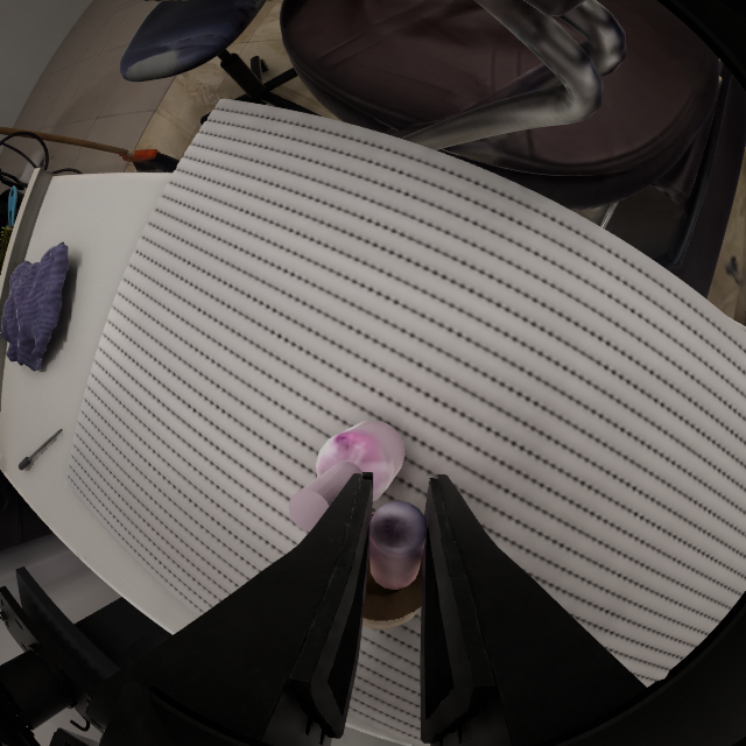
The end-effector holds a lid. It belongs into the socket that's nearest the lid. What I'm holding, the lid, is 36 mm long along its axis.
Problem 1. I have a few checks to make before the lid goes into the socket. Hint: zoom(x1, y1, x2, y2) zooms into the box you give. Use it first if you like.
zoom(280, 480, 460, 660)
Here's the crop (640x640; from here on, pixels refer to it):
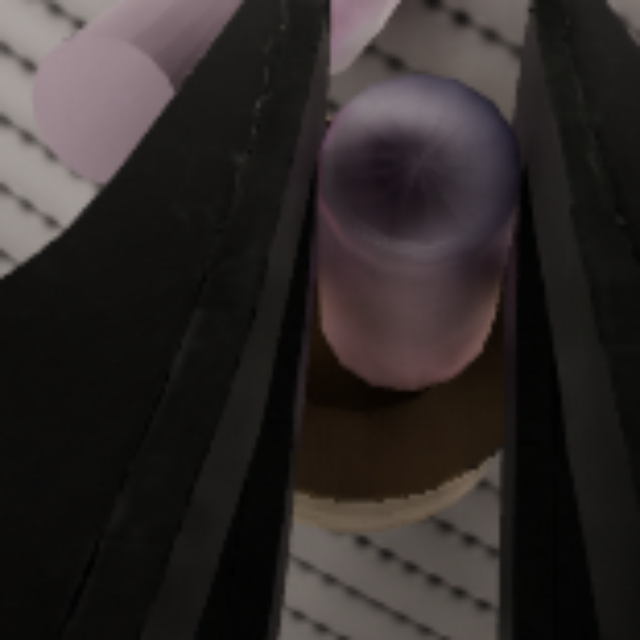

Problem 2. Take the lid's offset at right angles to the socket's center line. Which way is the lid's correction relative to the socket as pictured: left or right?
Left

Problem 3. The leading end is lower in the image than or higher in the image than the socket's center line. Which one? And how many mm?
1.1 mm lower

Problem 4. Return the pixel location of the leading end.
(406, 309)

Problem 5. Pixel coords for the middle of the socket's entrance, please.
(360, 301)

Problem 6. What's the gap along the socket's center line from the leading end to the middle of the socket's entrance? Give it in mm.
Can't tell exactly when looking along the axis: probably 0 to 4 mm. A side view would settle it.

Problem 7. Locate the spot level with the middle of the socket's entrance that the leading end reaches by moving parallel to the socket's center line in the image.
(406, 311)
